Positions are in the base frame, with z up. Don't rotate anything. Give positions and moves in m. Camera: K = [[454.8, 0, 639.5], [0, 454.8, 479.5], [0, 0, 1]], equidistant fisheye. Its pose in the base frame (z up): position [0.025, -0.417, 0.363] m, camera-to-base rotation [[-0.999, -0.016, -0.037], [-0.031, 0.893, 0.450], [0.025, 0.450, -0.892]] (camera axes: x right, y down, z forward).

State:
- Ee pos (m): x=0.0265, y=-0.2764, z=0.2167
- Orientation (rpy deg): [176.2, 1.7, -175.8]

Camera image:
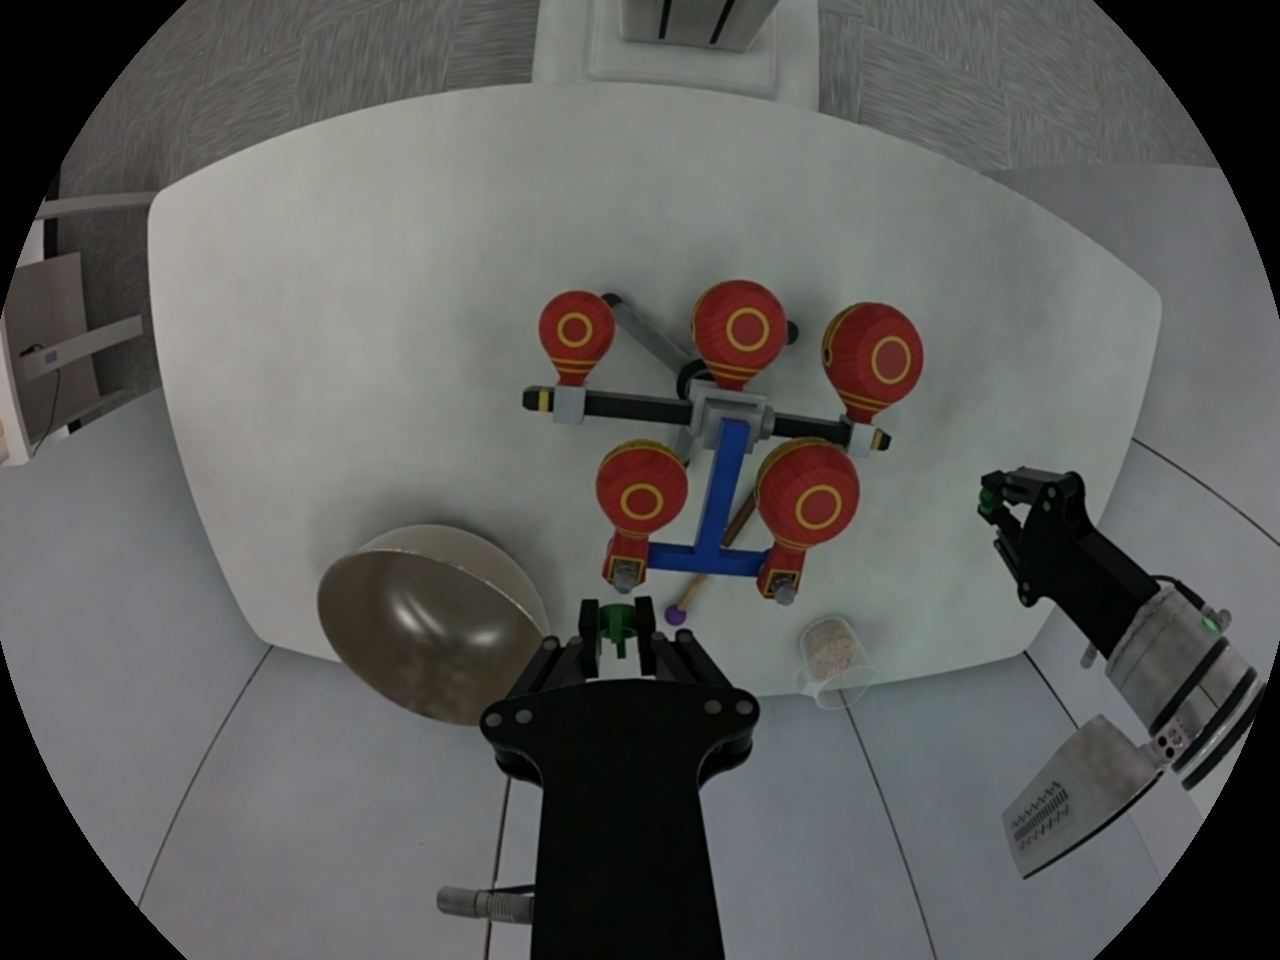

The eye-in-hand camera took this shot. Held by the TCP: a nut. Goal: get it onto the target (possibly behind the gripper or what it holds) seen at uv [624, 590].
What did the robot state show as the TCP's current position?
x=0.0265, y=-0.2764, z=0.2167
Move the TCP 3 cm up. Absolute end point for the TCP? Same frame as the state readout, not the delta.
x=0.0265, y=-0.2764, z=0.2467
